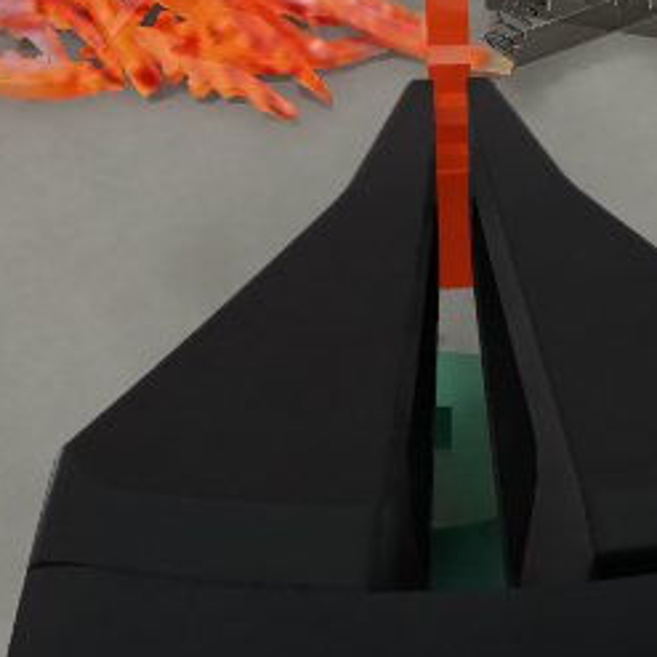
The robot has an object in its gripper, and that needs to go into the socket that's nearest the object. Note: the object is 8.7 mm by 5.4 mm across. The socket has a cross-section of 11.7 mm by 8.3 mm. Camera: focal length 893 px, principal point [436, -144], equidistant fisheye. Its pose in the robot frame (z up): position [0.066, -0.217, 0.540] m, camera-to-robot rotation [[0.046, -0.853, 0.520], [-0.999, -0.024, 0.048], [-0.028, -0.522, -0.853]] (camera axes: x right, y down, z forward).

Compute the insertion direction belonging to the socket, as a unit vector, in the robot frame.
[-0.88, -0.06, -0.47]
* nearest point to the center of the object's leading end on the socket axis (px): [415, 300]

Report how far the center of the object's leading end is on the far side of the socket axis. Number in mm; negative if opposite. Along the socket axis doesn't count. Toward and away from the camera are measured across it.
4

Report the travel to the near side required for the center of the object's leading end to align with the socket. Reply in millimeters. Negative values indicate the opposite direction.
4

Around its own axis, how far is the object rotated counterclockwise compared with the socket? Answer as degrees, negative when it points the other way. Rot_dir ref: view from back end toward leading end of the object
0.9

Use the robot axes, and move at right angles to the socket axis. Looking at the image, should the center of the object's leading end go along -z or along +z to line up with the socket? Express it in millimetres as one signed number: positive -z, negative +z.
-4

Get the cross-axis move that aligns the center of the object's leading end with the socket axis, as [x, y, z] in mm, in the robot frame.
[-2.5, 5.1, 4.0]
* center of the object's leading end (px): [455, 285]
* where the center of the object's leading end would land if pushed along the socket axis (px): [459, 410]

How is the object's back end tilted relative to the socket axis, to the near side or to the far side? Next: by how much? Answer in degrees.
near side, 6.4°

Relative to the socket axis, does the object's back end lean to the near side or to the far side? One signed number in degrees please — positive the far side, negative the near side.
-6.4
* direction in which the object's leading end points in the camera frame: [0.03, 1.00, 0.05]
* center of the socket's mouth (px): [421, 427]
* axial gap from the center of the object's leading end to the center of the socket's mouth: 21 mm
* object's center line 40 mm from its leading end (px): [447, 8]
